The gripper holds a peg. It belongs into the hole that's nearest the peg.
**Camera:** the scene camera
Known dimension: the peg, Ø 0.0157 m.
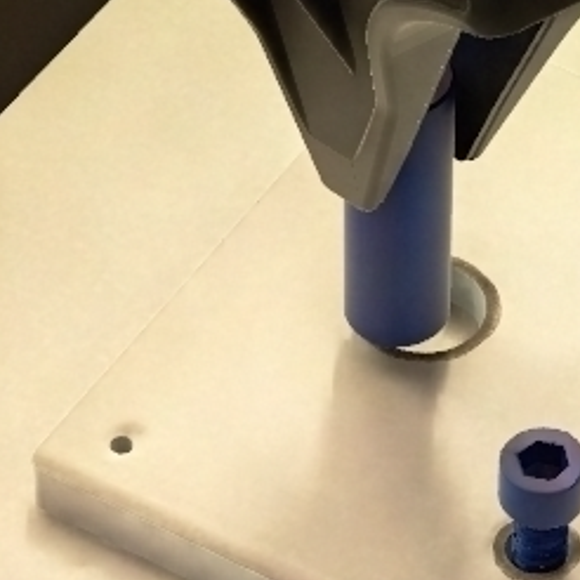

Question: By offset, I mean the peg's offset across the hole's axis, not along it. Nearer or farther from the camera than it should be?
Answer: nearer
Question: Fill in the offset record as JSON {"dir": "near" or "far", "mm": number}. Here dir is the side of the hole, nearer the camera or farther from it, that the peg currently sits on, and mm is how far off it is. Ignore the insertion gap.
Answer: {"dir": "near", "mm": 5.0}
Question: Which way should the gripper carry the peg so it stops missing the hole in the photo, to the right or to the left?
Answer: It should carry it to the right.
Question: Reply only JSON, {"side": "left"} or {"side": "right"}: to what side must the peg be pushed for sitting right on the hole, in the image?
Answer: {"side": "right"}
